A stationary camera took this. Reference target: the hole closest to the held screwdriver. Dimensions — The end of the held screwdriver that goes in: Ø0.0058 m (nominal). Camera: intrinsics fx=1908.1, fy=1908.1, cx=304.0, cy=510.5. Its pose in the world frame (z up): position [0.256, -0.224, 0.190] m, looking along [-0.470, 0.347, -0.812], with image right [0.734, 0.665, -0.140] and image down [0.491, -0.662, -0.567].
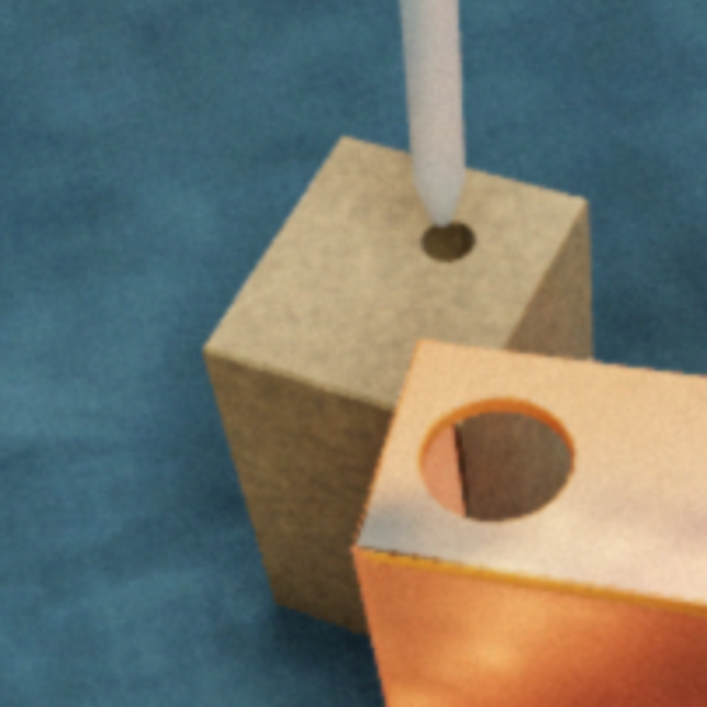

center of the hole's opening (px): (448, 241)
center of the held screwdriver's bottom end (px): (441, 217)
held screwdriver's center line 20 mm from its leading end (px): (434, 94)
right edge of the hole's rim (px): (475, 237)
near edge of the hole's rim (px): (450, 262)
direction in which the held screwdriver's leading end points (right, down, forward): [0.10, 0.51, 0.85]
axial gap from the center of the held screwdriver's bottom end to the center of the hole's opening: 4 mm
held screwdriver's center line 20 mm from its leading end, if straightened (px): (425, 85)
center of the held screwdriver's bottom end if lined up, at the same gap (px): (445, 217)
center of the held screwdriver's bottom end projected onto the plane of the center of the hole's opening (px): (444, 241)
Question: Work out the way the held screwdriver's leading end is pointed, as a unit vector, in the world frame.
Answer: [-0.08, 0.02, -1.00]
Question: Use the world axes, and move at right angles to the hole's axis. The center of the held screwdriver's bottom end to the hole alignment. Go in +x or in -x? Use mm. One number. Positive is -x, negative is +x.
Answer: 0
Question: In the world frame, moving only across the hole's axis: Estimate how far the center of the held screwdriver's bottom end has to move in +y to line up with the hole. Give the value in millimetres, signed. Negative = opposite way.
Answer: 0
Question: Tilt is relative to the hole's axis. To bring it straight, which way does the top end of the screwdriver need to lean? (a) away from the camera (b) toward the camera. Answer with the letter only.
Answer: a
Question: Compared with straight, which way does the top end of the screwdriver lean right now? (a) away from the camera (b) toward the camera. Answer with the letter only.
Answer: b
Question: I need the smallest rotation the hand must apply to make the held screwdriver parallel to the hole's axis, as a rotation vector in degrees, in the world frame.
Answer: [-1, -4, 0]
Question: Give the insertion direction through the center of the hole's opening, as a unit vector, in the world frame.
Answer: [0.00, 0.00, -1.00]
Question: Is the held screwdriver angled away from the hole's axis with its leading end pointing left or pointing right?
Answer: left
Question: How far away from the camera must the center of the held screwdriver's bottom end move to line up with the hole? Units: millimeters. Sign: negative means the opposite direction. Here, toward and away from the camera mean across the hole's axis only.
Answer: 0
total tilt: 5 degrees
